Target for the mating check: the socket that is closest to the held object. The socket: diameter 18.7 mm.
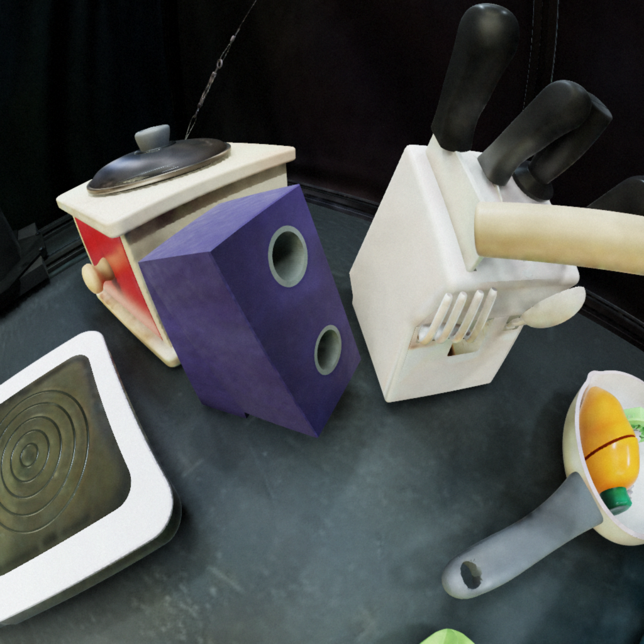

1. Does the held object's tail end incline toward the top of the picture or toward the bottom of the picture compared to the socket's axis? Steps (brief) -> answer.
Leading end at (476, 229)
30 mm back along its center line: (586, 237)
If it were straight, that would be at (586, 234)
The difference has a component of 3.2 px toward the bottom of the picture
At about 3.99 px/mm, that's 3.2 / 3.99 = 0.8 mm
Its tail end leans asin(0.8 / 30) = 2° that way, so its leading end points toward the top of the picture
Final answer: down
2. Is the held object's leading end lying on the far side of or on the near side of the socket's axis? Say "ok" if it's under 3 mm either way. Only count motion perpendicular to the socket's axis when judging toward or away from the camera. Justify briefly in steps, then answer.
Leading end at (476, 229), socket at (289, 256)
Gap along the axis ≈ 66.2 mm
Pushed straight in, it lands at (280, 238)
Its miss has a component of 8.0 px to the near side
Scale that way ≈ 1.76 px/mm
Offset = 8.0 / 1.76 = 4.5 mm
Final answer: near side
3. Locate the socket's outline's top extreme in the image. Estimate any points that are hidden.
(287, 231)
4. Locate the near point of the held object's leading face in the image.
(473, 227)
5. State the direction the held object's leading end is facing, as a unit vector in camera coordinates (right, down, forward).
[-0.82, -0.11, 0.56]
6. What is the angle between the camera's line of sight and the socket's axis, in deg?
51 deg
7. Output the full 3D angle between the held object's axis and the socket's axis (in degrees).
2 deg
